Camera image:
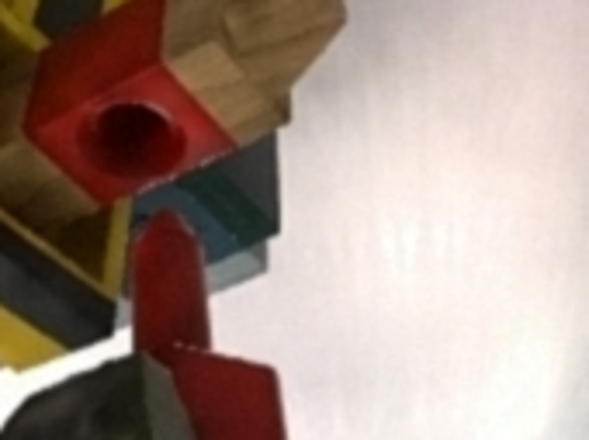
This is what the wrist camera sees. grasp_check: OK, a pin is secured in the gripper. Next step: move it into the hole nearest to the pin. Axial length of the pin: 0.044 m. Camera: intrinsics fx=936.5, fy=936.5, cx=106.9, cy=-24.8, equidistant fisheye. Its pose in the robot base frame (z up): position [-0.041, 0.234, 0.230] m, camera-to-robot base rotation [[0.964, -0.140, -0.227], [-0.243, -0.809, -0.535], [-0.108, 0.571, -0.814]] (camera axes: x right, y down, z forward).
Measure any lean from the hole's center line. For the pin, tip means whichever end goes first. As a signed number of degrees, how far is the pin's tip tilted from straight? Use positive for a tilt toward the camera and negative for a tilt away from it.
-5°
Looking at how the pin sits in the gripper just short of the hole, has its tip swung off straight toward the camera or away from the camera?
Its tip has swung 5° away from the camera.
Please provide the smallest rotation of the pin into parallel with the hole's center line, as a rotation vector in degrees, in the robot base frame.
[3, -7, 0]
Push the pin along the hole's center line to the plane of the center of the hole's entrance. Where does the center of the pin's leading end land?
(173, 118)
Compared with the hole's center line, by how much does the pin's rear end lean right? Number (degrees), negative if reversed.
6
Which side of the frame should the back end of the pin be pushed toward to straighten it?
Left
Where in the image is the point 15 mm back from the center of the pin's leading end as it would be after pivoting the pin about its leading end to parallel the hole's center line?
(153, 344)
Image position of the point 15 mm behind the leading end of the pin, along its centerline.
(171, 337)
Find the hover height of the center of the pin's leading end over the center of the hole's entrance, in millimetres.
14.5 mm
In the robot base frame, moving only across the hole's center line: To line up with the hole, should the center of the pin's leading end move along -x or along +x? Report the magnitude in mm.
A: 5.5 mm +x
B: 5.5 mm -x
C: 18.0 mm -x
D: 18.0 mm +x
B
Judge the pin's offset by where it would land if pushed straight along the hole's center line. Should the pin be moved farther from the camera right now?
Yes
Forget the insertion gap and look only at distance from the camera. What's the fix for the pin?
Move it away from the camera.
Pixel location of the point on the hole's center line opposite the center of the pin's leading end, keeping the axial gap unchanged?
(118, 240)
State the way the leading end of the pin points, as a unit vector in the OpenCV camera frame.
[0.01, -0.50, 0.86]
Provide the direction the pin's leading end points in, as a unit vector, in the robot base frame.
[-0.12, -0.06, -0.99]
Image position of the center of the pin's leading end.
(165, 218)
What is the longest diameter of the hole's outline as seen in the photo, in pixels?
101 px
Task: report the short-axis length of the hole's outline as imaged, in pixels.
71 px
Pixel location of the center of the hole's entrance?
(130, 142)
